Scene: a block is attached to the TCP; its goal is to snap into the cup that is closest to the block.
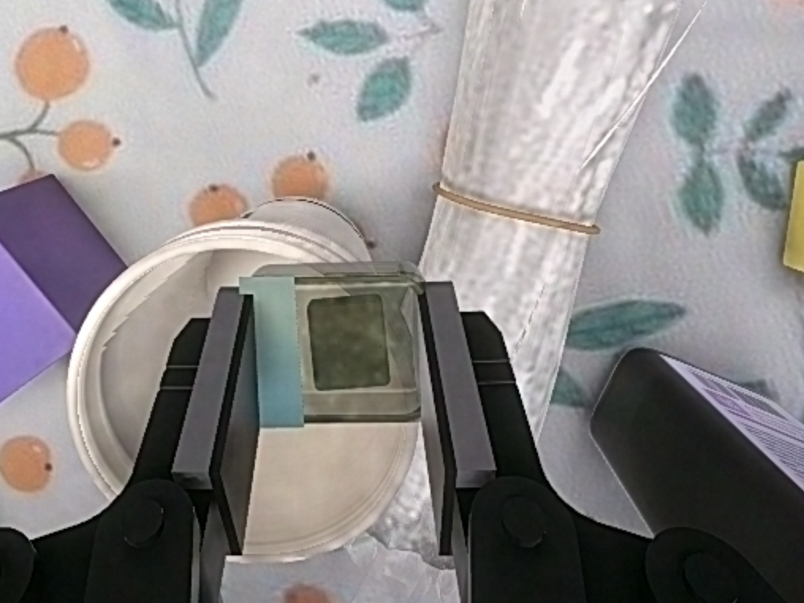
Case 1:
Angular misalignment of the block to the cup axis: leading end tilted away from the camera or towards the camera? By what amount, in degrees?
5° away
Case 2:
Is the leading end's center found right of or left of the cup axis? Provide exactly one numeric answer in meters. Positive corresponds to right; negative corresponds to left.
0.0154
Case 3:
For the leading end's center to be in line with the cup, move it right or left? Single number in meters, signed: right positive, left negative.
-0.0154
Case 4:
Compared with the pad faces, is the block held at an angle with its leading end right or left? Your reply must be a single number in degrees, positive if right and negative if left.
1
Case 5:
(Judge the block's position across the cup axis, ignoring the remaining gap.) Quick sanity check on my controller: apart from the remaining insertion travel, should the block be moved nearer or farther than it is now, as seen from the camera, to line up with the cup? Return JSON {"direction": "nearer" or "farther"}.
{"direction": "farther"}
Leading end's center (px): (339, 326)
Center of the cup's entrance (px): (239, 409)
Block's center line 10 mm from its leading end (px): (337, 343)
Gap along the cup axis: 0.0029 m
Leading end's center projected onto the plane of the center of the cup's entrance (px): (340, 320)
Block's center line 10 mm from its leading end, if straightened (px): (337, 348)
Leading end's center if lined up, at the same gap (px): (236, 416)
